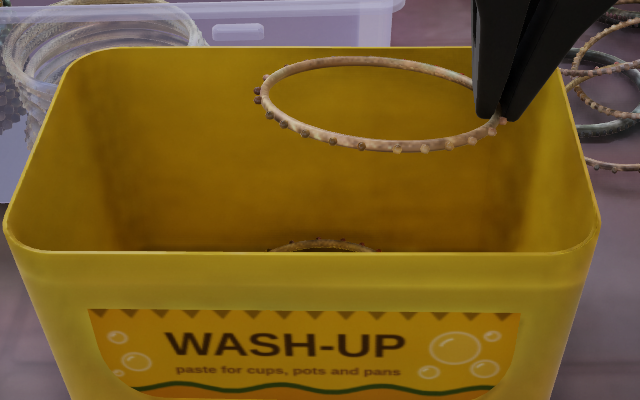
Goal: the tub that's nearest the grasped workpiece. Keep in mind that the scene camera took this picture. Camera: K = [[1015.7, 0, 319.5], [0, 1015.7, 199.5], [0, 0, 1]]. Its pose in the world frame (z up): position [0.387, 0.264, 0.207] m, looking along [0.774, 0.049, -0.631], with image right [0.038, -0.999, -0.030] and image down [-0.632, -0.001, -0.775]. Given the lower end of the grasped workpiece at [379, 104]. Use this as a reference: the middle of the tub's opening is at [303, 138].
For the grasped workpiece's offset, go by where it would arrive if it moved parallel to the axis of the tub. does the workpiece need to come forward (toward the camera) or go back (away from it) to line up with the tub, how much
forward, 1.5 mm
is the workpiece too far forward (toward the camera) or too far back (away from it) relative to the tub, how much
too far back, 1.5 mm
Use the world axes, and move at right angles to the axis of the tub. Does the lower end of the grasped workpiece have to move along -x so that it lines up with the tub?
Yes
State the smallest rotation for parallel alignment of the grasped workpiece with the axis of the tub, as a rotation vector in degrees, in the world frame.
[-5, -13, 0]
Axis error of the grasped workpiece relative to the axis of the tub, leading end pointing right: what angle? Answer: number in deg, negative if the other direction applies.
-5
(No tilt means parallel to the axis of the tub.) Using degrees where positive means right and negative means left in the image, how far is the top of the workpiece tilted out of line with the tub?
5°
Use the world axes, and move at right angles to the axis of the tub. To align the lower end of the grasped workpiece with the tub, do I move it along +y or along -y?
+y
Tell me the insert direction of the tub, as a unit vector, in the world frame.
[0.00, 0.00, -1.00]
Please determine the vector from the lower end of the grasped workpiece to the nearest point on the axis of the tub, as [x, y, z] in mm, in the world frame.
[-2.1, 17.7, 0.0]
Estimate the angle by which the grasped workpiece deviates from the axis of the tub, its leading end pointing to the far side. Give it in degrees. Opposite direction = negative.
-13
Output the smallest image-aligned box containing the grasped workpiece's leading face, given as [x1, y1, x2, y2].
[254, 63, 506, 156]
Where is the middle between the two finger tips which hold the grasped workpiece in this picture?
[494, 104]
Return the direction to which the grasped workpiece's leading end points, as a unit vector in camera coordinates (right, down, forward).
[-0.06, 0.89, 0.45]
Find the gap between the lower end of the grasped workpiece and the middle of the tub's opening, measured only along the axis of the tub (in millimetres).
7.9
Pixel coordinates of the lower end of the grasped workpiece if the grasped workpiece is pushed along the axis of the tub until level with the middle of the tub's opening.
[379, 132]
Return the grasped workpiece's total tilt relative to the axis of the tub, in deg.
14
